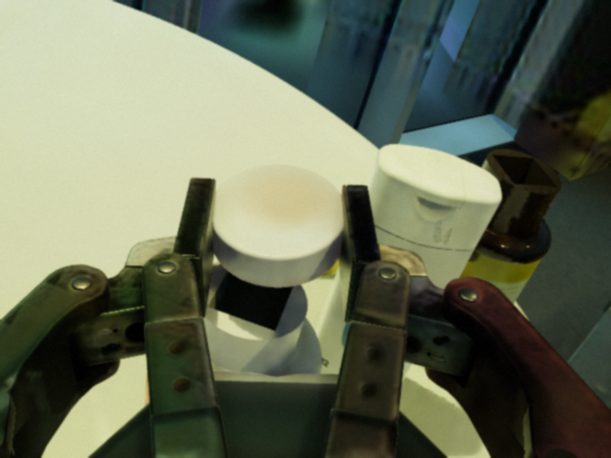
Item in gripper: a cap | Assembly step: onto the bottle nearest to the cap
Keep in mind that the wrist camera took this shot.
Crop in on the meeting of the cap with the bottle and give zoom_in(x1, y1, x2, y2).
zoom_in(130, 100, 400, 370)
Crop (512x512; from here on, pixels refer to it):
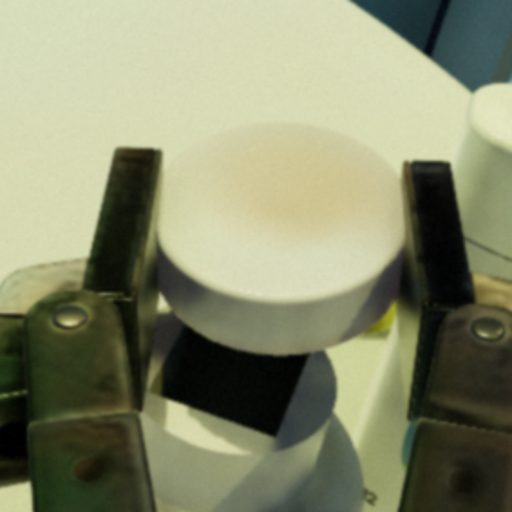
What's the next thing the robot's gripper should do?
Tilt the cap's tail end 10° to the right and 8° further from the camera, pivoting on its lower end. Move the cap 3 mm to the left and 10 mm nearer to the camera. Then push it straight on.
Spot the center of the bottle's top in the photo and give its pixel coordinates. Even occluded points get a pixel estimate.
(232, 370)
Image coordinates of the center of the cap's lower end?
(280, 259)
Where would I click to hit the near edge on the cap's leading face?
(259, 356)
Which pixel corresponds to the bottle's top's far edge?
(251, 301)
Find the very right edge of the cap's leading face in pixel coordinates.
(405, 277)
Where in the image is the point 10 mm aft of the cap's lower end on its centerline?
(281, 213)
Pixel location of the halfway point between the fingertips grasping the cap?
(280, 204)
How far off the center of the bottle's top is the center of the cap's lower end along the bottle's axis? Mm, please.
17 mm
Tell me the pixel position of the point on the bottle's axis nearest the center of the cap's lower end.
(252, 292)
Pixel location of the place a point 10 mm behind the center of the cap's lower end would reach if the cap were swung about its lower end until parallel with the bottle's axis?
(293, 210)
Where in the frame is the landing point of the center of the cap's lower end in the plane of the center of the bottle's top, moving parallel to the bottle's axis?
(259, 335)
